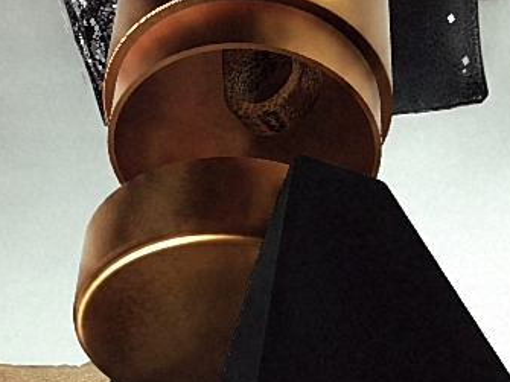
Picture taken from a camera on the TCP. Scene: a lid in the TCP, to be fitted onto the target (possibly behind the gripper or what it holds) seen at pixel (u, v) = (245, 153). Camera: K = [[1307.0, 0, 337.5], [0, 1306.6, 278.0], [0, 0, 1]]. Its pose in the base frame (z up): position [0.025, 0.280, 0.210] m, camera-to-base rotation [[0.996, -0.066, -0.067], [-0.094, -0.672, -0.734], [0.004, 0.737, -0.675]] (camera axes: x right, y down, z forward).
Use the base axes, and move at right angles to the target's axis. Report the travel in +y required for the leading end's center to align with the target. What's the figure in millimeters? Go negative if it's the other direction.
6.5
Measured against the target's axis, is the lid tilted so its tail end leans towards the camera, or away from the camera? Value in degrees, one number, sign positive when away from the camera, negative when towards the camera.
3.9
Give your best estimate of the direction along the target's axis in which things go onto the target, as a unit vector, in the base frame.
[0.00, 0.00, -1.00]
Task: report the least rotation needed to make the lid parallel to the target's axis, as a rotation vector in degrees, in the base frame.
[-4, 0, 0]
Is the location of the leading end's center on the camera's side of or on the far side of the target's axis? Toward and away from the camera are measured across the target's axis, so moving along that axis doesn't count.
Far side
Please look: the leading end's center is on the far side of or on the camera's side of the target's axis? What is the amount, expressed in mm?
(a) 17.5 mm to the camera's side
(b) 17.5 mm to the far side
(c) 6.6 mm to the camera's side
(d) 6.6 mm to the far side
d
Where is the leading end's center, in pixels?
(237, 261)
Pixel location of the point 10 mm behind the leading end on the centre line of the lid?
(232, 334)
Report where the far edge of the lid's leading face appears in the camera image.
(231, 349)
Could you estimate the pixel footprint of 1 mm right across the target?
9.0
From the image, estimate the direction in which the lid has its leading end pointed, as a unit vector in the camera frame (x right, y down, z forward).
[0.00, -0.78, 0.62]
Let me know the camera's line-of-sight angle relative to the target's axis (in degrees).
42.2
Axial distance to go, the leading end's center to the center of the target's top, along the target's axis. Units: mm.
10.2 mm
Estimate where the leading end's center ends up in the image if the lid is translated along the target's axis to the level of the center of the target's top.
(241, 196)
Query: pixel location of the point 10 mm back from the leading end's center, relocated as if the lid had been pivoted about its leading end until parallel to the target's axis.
(232, 330)
